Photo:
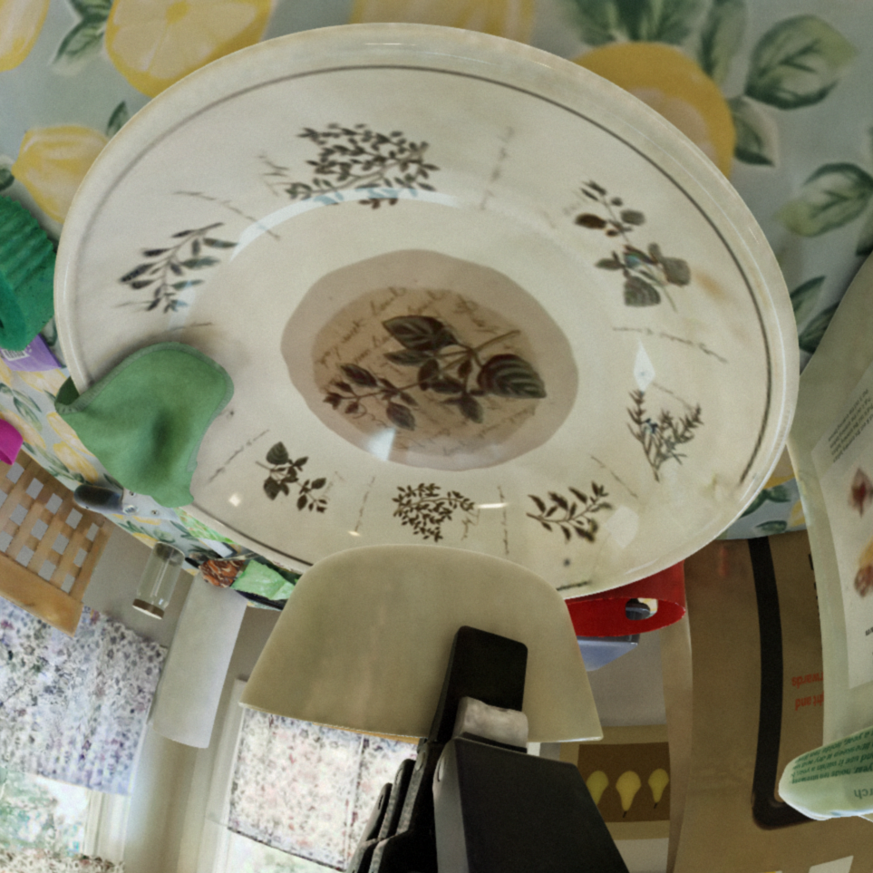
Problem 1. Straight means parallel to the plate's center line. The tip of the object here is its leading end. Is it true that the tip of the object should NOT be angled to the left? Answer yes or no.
yes
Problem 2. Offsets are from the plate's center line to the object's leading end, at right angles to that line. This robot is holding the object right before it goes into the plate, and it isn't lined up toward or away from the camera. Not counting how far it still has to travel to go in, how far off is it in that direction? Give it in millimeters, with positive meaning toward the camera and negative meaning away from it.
-27 mm
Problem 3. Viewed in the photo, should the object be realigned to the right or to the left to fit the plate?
Left
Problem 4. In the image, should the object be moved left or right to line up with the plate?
Left
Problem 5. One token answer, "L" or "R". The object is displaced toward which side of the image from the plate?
R
